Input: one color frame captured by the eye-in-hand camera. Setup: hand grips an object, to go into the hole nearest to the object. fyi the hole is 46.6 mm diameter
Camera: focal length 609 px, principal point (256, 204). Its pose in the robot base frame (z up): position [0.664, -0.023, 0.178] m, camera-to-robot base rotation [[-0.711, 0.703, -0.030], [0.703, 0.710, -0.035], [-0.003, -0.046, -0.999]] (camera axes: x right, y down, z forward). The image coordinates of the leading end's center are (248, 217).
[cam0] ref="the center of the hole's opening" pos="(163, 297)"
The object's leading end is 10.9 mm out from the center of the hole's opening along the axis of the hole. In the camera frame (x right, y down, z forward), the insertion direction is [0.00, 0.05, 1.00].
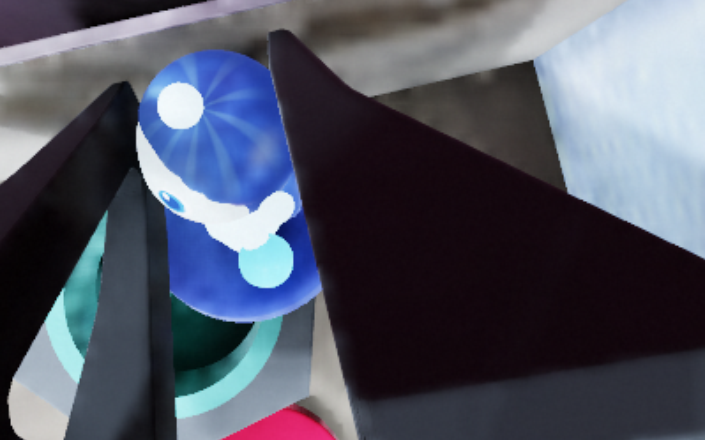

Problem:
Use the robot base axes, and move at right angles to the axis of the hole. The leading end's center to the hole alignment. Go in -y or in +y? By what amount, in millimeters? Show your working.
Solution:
Move right ≈ -19.8 mm, along [-0.71, 0.70, 0.00]
Move down in the image ≈ 18.3 mm, along [0.70, 0.71, 0.00]
y: -19.8 × 0.7 + 18.3 × 0.71 = -0.9 mm
Answer: 0.9 mm -y
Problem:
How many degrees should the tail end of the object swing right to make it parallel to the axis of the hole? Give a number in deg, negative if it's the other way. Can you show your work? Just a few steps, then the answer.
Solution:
Leading end at (248, 217)
50 mm back along its center line: (178, 110)
If it were straight, that would be at (241, 207)
The difference has a component of 65.8 px left
At about 7.3 px/mm, that's 65.8 / 7.3 = 9.0 mm
Its tail end leans asin(9.0 / 50) = 10° that way, so its leading end points right
Answer: 10
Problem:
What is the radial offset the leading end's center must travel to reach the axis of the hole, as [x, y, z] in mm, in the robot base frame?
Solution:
[26.9, -0.9, 0.0]
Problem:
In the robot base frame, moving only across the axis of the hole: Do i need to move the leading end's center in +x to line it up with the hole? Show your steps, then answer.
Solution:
Move right ≈ -19.8 mm, along [-0.71, 0.70, 0.00]
Move down in the image ≈ 18.3 mm, along [0.70, 0.71, 0.00]
x: -19.8 × -0.71 + 18.3 × 0.7 = 26.9 mm
Answer: Yes
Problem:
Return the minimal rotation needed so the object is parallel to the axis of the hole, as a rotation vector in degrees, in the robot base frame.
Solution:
[-19, 4, 0]
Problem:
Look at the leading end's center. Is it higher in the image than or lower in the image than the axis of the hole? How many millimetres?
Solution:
18.3 mm higher
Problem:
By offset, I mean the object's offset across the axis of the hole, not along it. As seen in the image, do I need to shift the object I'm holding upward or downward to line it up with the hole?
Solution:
downward
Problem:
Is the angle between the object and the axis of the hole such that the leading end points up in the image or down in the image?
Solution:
Down
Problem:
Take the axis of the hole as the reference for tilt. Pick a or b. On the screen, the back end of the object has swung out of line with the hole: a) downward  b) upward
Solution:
b
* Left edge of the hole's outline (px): (63, 297)
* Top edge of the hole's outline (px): (164, 196)
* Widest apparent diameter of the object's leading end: 209 px
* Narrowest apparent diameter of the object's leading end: 194 px
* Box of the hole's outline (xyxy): [63, 197, 263, 398]
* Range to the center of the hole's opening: 14.5 cm
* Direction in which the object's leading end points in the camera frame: [0.18, 0.32, 0.93]
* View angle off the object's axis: 21°
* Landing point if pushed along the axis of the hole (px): (248, 218)
